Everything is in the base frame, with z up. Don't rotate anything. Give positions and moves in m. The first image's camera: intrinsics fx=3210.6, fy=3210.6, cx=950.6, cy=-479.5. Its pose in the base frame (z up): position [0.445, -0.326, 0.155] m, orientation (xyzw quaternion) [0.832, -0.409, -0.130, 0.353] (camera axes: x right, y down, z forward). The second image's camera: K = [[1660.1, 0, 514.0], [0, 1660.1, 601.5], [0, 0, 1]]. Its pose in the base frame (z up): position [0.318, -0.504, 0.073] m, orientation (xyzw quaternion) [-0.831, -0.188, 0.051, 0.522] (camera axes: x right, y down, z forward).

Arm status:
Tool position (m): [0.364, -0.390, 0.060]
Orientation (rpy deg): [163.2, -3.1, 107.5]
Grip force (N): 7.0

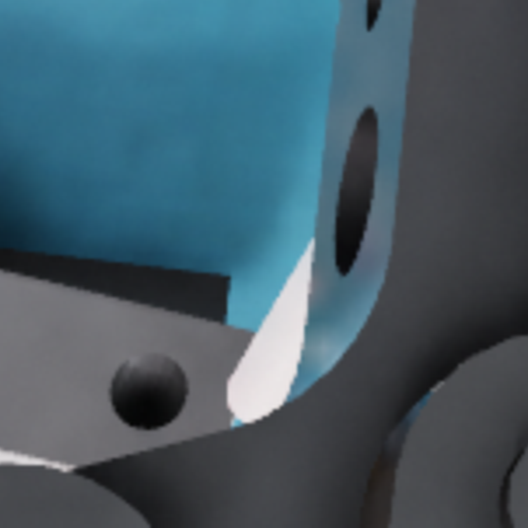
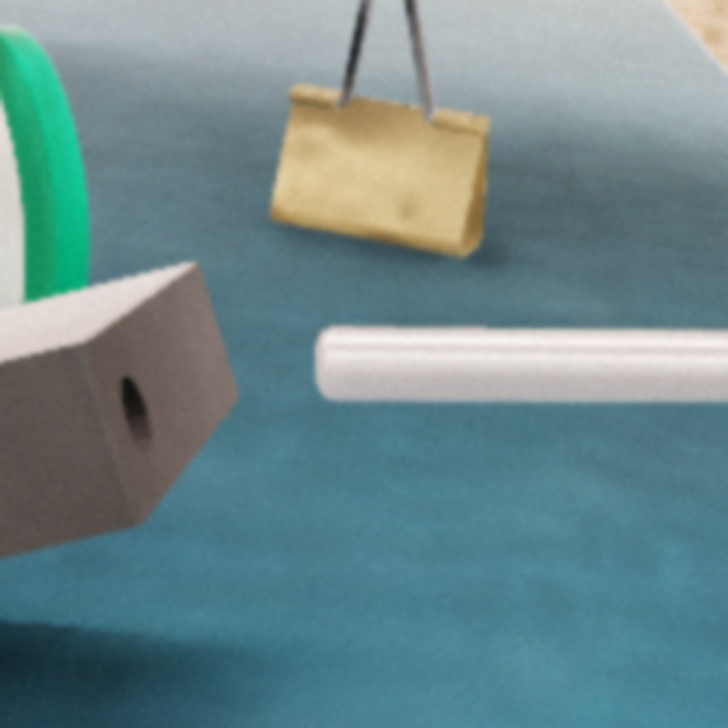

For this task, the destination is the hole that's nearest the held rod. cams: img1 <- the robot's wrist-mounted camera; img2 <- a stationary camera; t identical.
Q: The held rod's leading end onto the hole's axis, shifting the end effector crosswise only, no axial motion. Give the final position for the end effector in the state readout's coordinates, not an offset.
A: [0.362, -0.384, 0.058]

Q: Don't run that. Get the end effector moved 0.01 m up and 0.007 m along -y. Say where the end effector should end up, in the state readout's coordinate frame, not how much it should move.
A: [0.364, -0.397, 0.070]
